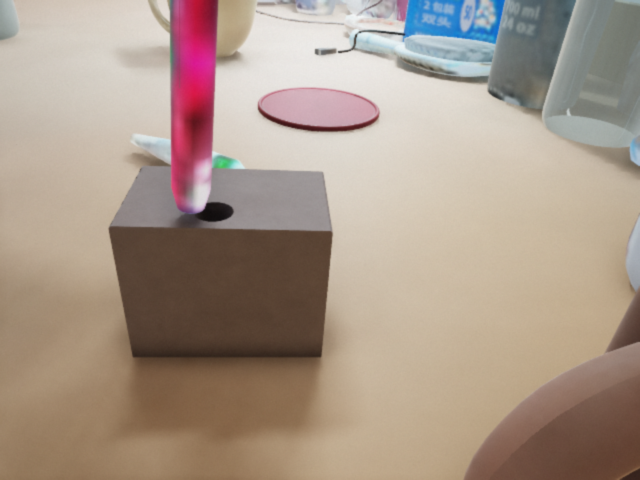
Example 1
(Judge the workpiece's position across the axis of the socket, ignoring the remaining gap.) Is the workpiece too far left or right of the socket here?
left
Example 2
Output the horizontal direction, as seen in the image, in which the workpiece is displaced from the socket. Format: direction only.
left
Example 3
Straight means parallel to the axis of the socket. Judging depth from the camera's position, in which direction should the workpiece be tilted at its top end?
Away from the camera's position
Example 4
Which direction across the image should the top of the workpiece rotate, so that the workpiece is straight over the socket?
Left
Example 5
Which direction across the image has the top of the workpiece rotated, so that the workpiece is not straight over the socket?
Right
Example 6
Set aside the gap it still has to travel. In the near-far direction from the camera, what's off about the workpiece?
It's too near the camera.
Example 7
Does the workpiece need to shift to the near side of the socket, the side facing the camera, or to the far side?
far
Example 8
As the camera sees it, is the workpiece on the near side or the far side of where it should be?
the near side
